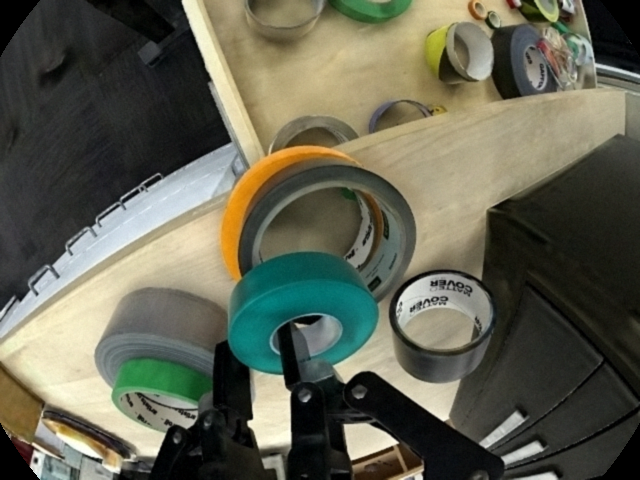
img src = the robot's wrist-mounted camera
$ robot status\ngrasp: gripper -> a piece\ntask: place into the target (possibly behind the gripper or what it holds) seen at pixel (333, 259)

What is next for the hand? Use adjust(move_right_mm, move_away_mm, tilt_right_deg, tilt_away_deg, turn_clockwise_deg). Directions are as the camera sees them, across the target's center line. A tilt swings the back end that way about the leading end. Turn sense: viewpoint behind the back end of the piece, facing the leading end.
adjust(24.7, -18.0, -1, -4, 0)
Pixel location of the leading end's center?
[298, 308]
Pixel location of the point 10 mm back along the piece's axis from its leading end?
[302, 322]
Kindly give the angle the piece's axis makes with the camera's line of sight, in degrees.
48.1 degrees
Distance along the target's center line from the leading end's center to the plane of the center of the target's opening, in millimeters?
7 mm
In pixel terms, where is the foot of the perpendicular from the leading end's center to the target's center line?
[337, 267]
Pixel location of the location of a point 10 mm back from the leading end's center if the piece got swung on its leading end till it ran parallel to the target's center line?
[301, 322]
